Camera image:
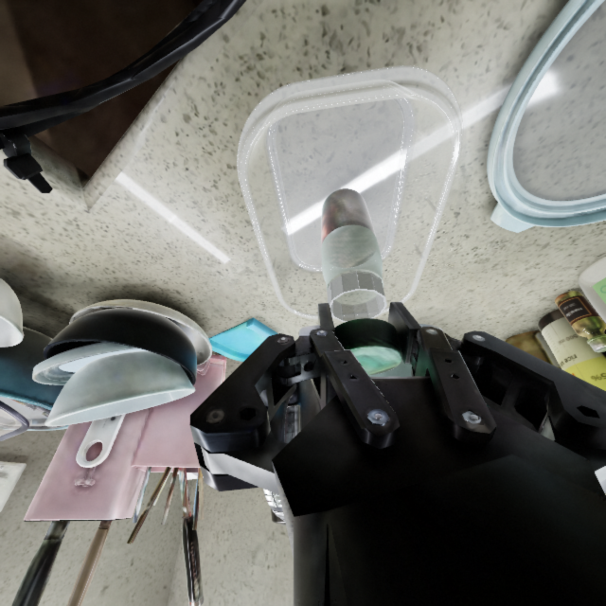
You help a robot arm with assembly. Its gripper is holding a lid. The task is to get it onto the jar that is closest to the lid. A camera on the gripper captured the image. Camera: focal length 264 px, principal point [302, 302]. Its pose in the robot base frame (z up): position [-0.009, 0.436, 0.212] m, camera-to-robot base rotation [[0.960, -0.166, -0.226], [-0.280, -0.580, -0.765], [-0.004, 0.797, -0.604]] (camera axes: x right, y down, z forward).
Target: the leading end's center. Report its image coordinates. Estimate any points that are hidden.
[361, 336]
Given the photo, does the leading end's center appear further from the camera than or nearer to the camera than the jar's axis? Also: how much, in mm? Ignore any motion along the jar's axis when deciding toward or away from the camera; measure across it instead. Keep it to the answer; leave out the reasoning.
8 mm further
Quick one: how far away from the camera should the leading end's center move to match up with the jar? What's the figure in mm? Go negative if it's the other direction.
-8
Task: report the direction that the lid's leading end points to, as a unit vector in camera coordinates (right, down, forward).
[0.01, -0.80, 0.60]
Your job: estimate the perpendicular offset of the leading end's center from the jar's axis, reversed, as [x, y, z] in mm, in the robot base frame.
[0.2, 8.5, 0.0]
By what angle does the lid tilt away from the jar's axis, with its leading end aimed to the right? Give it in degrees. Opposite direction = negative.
0
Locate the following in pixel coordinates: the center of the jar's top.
[357, 307]
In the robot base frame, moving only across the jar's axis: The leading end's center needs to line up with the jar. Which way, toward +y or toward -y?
+y
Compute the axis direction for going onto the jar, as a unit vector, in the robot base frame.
[0.00, 0.00, -1.00]
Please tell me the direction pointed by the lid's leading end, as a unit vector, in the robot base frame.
[0.00, 0.00, -1.00]
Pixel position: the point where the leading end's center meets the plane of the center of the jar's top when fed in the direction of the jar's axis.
[358, 314]
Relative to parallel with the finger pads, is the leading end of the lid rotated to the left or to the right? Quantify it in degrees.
0 degrees
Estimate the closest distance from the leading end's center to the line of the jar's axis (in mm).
8
